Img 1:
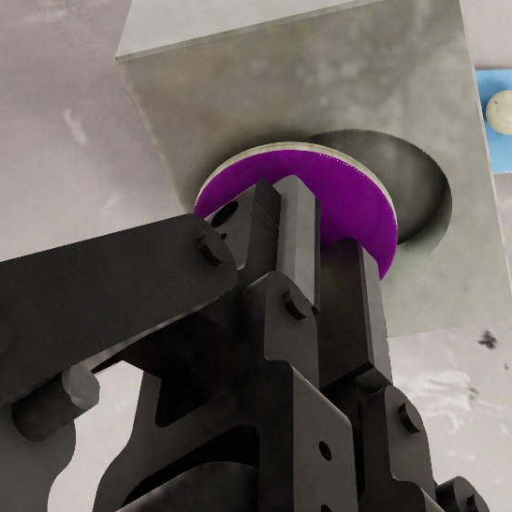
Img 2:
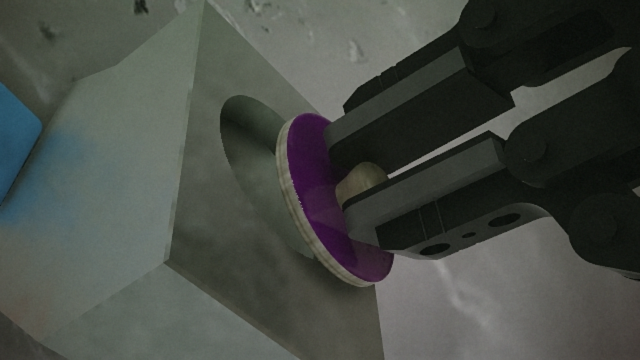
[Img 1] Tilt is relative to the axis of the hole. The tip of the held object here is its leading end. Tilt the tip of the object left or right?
Left
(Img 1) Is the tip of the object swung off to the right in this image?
Yes.
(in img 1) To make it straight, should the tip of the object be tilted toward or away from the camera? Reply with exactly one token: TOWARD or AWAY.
TOWARD
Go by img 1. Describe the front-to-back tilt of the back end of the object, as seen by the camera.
Leaning toward the camera
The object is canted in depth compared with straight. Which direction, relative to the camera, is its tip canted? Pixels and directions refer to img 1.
Away from the camera
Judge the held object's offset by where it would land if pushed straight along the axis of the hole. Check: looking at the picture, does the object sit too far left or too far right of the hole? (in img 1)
Too far left
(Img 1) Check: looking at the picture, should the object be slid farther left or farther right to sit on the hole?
Farther right
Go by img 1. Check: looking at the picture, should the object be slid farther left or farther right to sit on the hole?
Farther right
